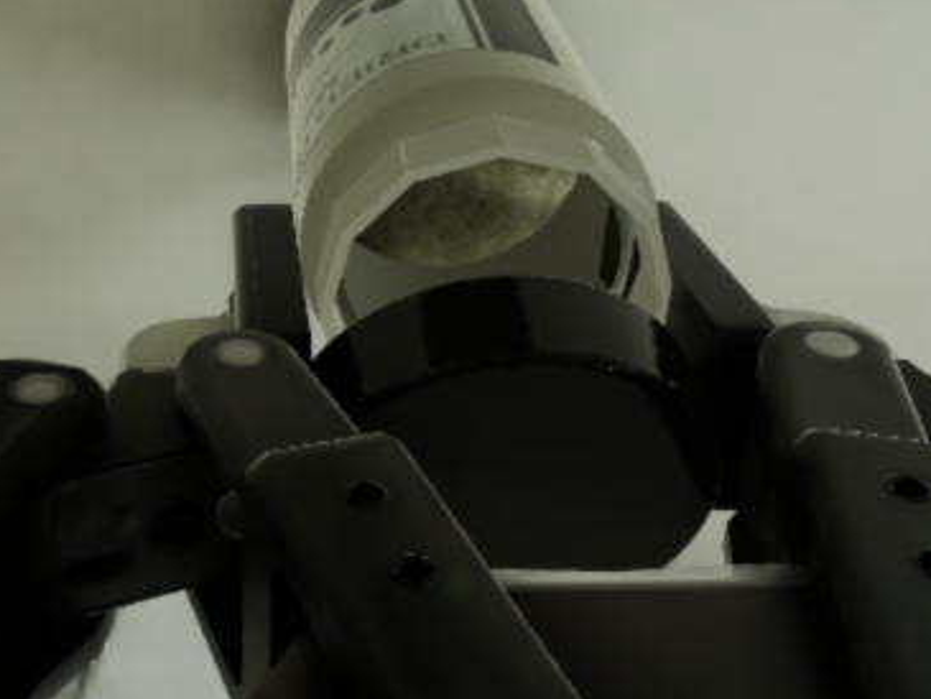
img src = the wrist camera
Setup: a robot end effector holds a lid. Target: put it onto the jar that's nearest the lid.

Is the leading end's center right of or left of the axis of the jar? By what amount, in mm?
left, 4.5 mm

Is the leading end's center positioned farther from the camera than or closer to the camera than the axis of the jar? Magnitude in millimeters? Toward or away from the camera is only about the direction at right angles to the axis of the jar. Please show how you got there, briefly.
Leading end at [485, 424], jar at [495, 307]
Gap along the axis ≈ 6.3 mm
Pushed straight on, it lands at [476, 391]
Its miss has a component of 77.4 px farther from the camera
Scale that way ≈ 7.48 px/mm
Offset = 77.4 / 7.48 = 10.3 mm
So: farther, 10.3 mm

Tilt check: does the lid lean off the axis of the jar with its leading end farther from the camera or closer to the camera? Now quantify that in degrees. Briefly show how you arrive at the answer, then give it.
Leading end at [485, 424]
10 mm back along its center line: [501, 496]
If it were straight, that would be at [499, 481]
The difference has a component of 16.7 px farther from the camera
At about 7.63 px/mm, that's 16.7 / 7.63 = 2.2 mm
Its back end leans asin(2.2 / 10) = 13° that way, so its leading end points closer to the camera
So: closer, 13°

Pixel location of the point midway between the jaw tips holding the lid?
[442, 265]

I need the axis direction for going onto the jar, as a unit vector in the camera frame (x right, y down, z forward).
[0.02, -0.48, 0.88]

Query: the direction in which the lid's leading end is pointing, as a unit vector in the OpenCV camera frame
[-0.02, -0.66, 0.75]

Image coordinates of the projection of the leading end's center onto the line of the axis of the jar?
[504, 337]
